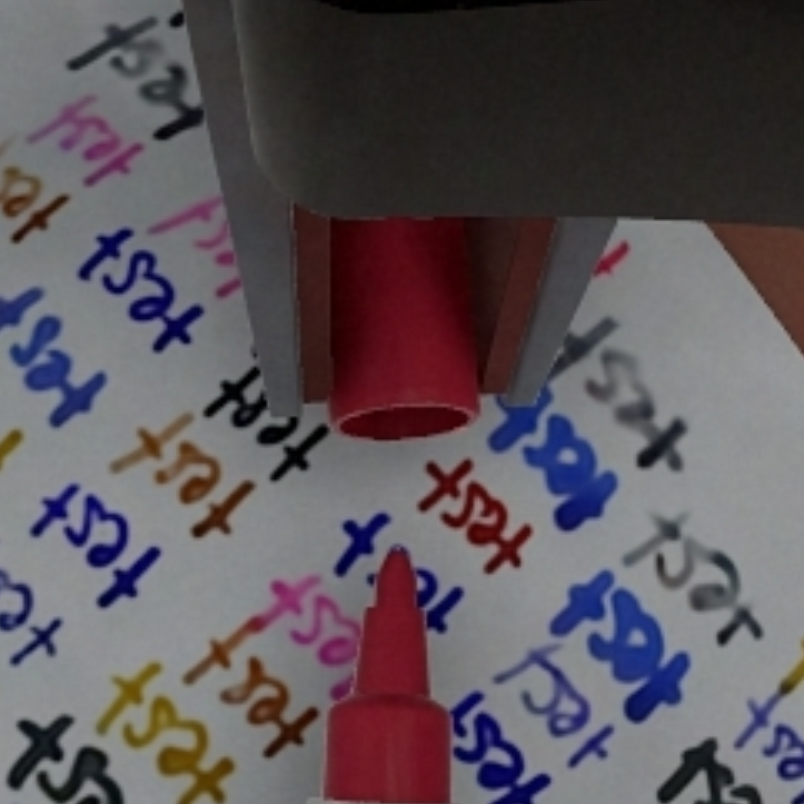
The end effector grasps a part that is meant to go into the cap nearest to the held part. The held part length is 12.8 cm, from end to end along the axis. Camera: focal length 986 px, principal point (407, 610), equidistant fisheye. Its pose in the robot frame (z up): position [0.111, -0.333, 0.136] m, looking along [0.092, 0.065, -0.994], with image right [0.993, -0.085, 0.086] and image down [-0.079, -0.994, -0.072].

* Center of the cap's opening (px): (404, 423)
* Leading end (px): (398, 547)
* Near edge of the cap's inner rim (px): (403, 406)
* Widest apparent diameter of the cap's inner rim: 131 px
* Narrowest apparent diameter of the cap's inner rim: 32 px
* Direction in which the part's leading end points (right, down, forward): [0.05, -0.99, 0.16]
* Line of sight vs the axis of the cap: 76°
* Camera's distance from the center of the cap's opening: 10.6 cm
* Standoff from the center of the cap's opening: 13.1 mm
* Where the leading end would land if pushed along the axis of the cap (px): (389, 428)

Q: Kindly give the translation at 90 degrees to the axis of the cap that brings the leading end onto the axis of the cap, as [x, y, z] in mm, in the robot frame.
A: [1.5, 0.0, 1.7]

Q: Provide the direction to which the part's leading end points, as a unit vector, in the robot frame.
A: [0.14, 0.99, -0.09]

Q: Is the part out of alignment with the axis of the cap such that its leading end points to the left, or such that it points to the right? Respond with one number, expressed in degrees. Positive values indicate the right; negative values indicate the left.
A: 7

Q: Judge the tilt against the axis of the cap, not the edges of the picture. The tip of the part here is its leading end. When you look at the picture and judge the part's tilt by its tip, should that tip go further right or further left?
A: The tip should go further left.

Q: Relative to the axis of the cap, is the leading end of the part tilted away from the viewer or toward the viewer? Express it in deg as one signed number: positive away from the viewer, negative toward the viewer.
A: 6

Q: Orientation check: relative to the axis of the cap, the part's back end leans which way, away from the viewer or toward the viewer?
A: Toward
